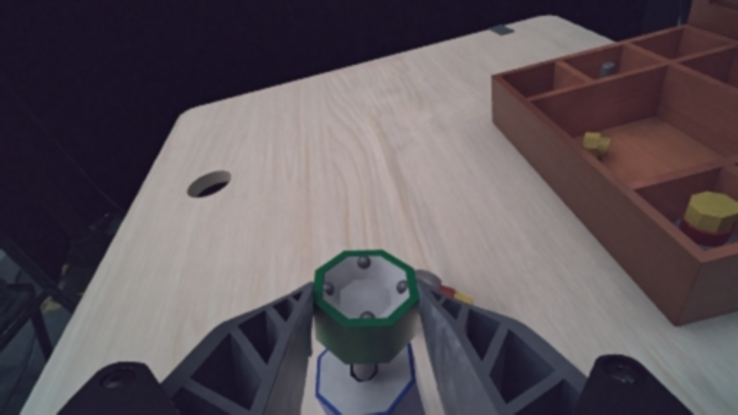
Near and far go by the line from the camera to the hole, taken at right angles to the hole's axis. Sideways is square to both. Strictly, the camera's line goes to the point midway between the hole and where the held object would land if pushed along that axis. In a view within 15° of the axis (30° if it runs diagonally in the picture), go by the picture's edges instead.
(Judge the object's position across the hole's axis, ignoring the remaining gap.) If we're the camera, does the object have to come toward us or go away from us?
away from us
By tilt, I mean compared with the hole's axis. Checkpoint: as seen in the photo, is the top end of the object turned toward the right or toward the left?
right
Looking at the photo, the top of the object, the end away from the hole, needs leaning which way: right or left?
left
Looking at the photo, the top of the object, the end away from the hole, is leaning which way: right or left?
right
